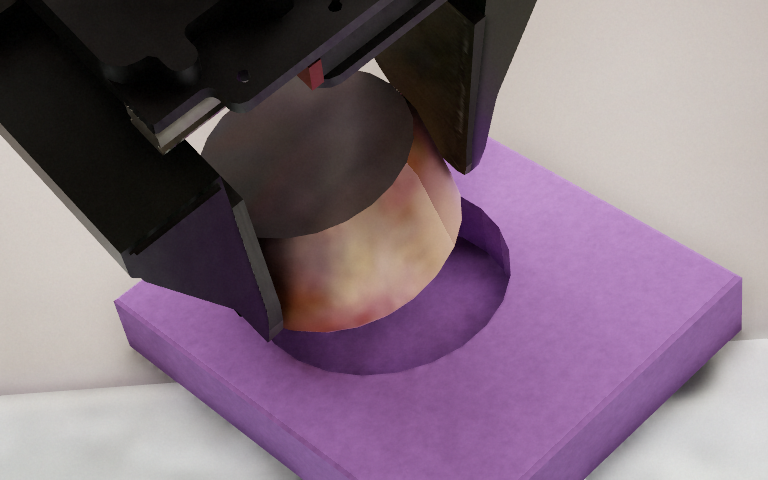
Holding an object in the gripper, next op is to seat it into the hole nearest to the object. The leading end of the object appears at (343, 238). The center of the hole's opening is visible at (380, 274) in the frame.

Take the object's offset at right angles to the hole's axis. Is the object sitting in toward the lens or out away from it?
out
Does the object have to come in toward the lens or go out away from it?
in
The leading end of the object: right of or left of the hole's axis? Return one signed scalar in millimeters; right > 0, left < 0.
-6.4
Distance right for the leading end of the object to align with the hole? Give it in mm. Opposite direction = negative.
6.4
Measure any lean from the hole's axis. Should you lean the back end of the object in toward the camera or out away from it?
away
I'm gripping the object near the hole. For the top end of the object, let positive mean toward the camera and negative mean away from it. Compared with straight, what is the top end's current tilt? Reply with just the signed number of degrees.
3
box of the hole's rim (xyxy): [251, 182, 510, 375]
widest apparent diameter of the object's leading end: 241 px
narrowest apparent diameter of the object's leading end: 176 px
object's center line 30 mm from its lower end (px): (304, 149)
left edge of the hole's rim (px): (251, 301)
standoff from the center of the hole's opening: 5.1 mm
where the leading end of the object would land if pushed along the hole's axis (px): (346, 253)
